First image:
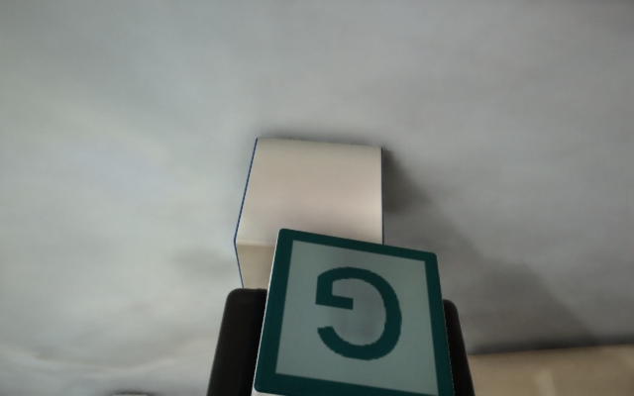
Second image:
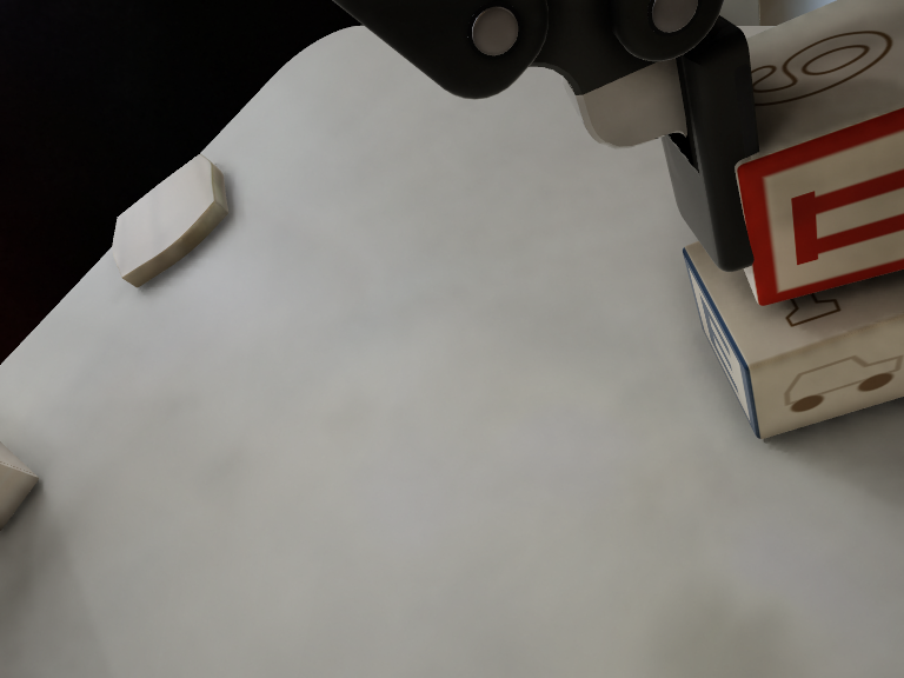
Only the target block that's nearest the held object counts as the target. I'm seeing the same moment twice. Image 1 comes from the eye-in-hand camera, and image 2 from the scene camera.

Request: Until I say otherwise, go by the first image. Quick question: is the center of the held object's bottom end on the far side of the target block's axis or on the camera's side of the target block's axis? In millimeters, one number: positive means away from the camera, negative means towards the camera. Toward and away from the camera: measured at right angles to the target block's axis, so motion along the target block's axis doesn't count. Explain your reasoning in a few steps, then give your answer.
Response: The first image: leading end at x=342, y=281, target block at x=307, y=284
The second image: leading end at x=827, y=220, target block at x=798, y=269
Let g be the gap along the axis, d the offset away from the first image's camera, and s the offset to the right in the first image
s ≈ 7.6 mm
In the first image it looks -1.3 mm out along the axis: 0.89 g + 0.46 d - 0.02 s = -1.3
In the second image it looks 7.9 mm out along the axis: 0.6 g - 0.73 d + 0.33 s = 7.9
Solving: g = 1.8 mm, d = -5.9 mm
So: -5.9
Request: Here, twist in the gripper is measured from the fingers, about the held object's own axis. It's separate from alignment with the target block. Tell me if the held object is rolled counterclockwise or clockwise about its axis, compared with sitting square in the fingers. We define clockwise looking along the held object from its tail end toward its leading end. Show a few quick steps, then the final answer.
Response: Across its leading end, its midline runs from x=271, y=270 to x=412, y=292
Square in the fingers, that would run from x=271, y=276 to x=415, y=287
So it's rolled about 8° clockwise
So: Clockwise
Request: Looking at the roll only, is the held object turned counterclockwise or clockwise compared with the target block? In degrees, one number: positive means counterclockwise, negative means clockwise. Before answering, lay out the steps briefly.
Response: Across its leading end, its midline runs from x=271, y=270 to x=412, y=292
Matched to the target block, that would run from x=270, y=276 to x=415, y=287
So it's rolled about 7° clockwise
So: -7
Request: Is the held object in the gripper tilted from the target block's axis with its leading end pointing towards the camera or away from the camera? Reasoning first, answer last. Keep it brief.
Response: If it were straight, the held object would be seen about 62° from end-on
It's seen about 57° from end-on
Its tail end leans 62 - 57 = 5° towards the camera, so its leading end points away from the camera
So: Away
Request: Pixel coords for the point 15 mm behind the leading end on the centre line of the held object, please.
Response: x=340, y=350
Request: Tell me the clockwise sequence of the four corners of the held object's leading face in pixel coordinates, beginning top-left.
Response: x=279, y=225, x=438, y=251, x=392, y=326, x=264, y=307
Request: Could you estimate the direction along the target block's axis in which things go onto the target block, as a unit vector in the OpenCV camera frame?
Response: [0.08, -0.78, 0.62]
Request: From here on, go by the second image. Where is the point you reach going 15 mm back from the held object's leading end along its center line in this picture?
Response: x=825, y=150
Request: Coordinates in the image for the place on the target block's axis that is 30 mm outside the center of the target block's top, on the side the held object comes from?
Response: x=794, y=133
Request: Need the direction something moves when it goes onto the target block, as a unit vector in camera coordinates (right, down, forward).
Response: [0.45, 0.52, 0.73]
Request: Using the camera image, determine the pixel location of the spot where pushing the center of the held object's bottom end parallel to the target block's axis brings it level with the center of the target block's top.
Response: x=827, y=227
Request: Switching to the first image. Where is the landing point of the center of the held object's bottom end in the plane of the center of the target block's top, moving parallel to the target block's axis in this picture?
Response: x=343, y=274
